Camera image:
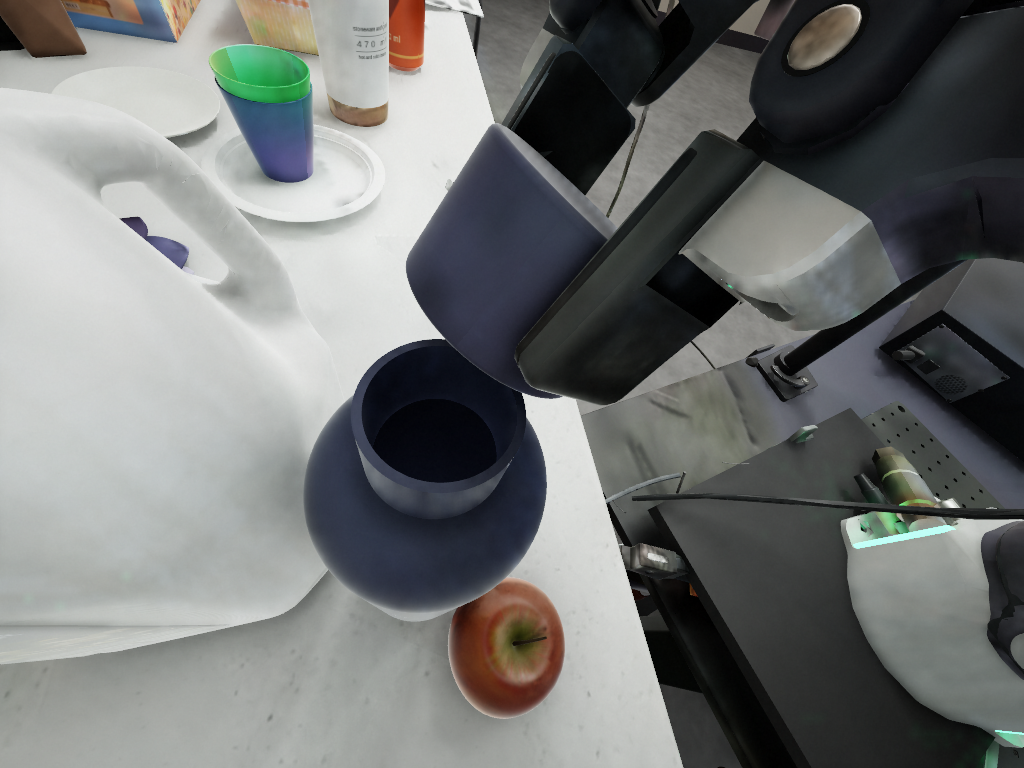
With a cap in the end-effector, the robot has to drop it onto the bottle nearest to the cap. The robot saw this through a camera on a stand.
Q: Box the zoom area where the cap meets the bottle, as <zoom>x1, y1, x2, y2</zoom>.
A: <zoom>200, 100, 700, 600</zoom>
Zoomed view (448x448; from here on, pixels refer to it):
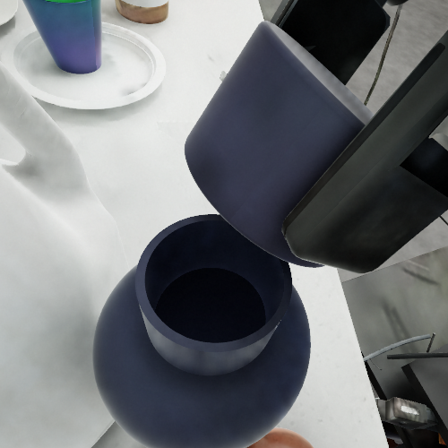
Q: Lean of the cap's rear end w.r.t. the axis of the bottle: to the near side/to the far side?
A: far side
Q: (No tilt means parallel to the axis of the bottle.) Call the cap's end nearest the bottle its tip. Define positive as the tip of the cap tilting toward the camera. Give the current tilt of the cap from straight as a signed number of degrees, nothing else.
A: 22
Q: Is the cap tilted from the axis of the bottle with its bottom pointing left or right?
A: left
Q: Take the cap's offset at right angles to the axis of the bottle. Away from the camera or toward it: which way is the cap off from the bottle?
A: away
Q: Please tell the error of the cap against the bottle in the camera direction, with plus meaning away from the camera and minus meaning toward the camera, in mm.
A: +15.4 mm
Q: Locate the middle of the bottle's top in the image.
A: (217, 275)
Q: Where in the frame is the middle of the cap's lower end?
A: (265, 197)
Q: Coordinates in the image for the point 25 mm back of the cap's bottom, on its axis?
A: (341, 108)
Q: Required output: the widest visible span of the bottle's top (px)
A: 157 px
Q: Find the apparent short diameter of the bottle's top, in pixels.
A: 138 px
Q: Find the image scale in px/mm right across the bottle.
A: 4.3
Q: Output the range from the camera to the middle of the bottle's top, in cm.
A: 8.4 cm
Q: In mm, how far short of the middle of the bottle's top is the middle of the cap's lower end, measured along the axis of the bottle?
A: 13.3 mm
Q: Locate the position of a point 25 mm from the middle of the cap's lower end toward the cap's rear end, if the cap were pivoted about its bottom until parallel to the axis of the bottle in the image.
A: (291, 103)
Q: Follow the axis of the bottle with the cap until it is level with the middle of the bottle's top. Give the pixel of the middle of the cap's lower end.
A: (256, 230)
